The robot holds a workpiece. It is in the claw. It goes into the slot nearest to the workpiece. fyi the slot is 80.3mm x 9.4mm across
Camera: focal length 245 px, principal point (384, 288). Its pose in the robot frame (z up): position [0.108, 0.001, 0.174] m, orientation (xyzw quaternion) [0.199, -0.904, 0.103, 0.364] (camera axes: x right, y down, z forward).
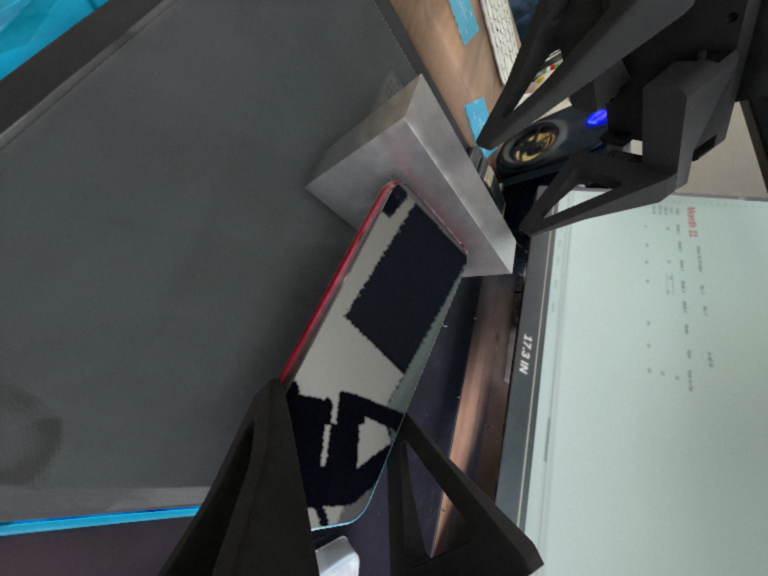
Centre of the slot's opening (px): (433, 219)
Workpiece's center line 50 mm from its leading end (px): (401, 297)
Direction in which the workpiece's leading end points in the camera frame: [0.42, -0.89, 0.18]
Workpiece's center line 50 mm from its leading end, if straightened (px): (415, 298)
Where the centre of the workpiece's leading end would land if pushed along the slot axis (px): (437, 218)
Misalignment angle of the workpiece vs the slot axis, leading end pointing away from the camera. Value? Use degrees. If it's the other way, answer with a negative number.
-8
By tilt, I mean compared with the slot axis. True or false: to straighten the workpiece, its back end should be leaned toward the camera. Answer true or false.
true
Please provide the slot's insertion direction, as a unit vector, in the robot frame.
[0.00, -1.00, 0.00]
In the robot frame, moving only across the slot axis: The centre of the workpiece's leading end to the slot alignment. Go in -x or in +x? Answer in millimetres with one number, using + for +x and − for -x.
0
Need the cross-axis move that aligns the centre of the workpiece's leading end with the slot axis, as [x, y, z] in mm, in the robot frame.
[-0.2, 0.0, -2.8]
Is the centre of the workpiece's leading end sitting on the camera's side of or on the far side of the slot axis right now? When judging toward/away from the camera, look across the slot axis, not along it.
Camera's side
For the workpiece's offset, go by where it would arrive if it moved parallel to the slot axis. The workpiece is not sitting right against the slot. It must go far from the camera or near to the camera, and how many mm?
Far from the camera, by 2 mm.
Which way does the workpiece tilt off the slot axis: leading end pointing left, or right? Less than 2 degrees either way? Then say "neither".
Right
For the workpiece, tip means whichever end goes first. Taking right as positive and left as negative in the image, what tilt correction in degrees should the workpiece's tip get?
-8°
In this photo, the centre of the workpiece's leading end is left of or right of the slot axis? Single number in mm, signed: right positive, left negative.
2
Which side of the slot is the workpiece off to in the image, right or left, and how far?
Right, 2 mm
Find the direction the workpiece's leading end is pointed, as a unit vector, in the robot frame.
[0.00, -0.98, 0.20]
